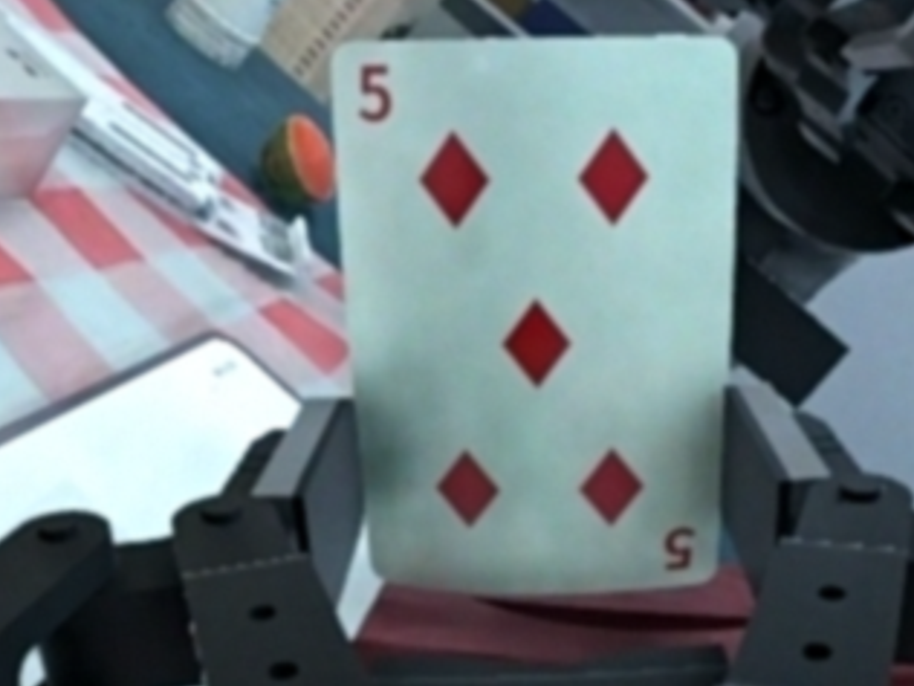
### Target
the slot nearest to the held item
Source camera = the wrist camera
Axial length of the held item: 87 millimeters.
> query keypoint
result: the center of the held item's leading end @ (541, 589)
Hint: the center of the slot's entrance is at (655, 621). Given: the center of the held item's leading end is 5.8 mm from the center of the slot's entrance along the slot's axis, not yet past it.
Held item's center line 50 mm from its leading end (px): (536, 296)
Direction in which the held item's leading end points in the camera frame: [0.01, 0.97, 0.23]
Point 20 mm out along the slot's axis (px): (668, 509)
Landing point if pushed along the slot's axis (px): (539, 621)
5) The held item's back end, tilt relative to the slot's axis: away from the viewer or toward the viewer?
Toward
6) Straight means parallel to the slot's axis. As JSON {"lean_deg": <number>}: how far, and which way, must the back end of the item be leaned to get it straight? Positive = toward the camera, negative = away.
{"lean_deg": -14}
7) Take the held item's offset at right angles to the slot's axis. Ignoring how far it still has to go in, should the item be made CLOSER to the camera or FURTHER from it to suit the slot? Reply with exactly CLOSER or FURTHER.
FURTHER
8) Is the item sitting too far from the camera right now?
No
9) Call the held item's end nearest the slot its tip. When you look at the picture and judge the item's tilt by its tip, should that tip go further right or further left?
The tip should go further left.
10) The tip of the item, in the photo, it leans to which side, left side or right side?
right
